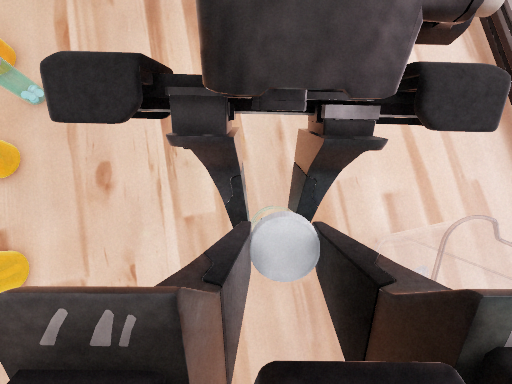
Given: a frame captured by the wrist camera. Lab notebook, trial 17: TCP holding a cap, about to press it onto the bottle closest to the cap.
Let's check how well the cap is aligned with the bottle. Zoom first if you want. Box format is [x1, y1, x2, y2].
[230, 180, 360, 310]
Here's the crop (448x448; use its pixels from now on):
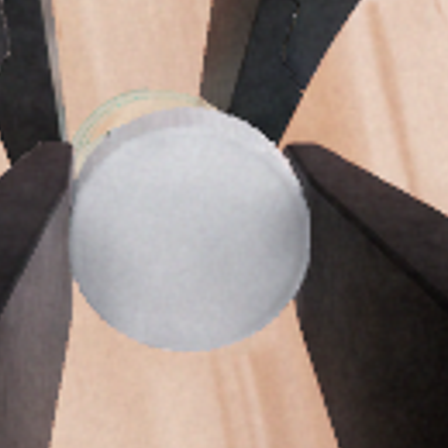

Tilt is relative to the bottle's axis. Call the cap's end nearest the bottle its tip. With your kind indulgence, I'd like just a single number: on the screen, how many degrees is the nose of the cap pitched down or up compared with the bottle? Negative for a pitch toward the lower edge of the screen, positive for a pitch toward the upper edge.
+22°

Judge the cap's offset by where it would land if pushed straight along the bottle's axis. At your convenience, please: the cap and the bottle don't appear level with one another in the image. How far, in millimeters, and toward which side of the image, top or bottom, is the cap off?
Toward the bottom, 4.0 mm

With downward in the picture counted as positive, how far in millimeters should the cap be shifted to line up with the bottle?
-4.0 mm

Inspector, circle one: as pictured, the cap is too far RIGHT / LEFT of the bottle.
Right
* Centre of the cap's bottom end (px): (184, 217)
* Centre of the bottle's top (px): (163, 182)
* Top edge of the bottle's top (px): (162, 89)
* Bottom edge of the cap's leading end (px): (182, 323)
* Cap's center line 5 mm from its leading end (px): (187, 236)
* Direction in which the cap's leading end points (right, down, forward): [0.03, -0.22, 0.98]

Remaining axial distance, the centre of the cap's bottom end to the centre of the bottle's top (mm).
Can't tell exactly from nearly end-on: probably 0 to 11 mm. A side view would settle it.
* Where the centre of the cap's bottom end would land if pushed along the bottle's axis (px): (173, 215)
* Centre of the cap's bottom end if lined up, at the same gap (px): (173, 181)
